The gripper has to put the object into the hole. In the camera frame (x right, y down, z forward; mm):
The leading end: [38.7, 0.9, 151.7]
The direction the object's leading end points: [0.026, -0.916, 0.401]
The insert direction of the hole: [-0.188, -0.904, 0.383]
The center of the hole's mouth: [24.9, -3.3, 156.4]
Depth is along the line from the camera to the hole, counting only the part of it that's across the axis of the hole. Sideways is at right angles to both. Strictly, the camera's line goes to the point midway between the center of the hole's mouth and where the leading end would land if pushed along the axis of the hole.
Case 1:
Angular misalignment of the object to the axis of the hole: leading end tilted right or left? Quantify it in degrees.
right, 12°
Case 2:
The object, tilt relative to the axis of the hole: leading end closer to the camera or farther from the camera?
farther
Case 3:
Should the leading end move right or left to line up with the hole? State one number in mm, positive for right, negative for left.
-12.7
